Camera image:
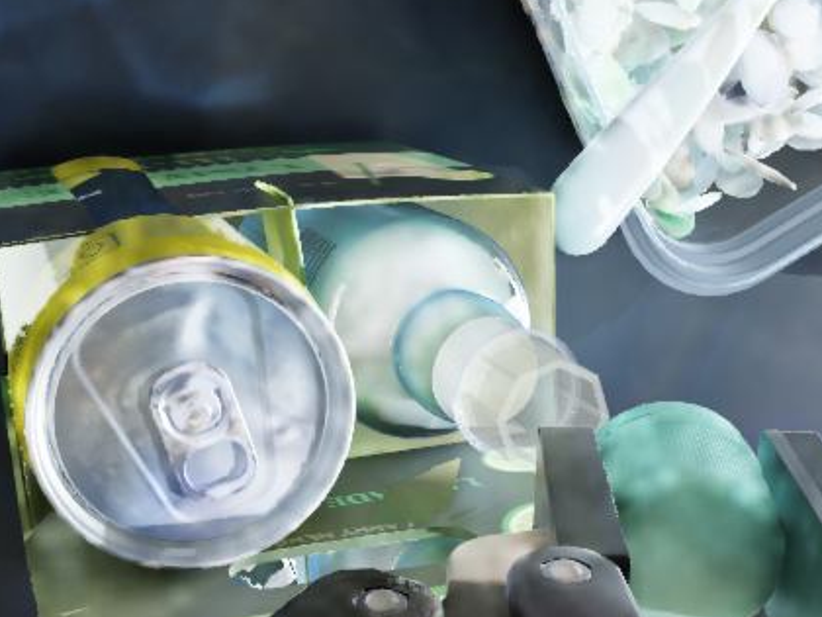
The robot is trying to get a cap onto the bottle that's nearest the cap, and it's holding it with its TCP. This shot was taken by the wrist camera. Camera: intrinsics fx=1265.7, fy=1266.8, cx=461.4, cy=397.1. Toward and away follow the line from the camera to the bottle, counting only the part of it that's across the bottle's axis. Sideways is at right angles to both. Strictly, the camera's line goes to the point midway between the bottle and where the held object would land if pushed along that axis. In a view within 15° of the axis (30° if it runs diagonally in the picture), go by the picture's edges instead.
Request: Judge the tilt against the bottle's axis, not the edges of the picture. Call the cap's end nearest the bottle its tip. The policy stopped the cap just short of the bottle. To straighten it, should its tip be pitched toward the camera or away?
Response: Its tip should be pitched toward the camera.
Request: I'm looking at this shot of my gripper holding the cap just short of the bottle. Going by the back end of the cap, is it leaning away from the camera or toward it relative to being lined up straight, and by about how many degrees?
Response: Toward the camera, 12°
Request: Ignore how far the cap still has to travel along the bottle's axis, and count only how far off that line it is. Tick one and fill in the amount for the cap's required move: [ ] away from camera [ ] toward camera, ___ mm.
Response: Away from camera, 2.6 mm
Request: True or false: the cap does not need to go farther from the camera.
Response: False
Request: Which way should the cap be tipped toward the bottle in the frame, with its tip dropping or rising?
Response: dropping
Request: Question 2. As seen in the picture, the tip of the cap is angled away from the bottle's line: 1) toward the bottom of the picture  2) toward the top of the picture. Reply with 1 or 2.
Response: 2
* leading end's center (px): (662, 481)
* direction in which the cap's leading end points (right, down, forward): [-0.01, -0.42, 0.91]
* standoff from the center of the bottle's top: 38.4 mm
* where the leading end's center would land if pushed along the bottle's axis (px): (547, 404)
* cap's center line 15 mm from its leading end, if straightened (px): (721, 520)
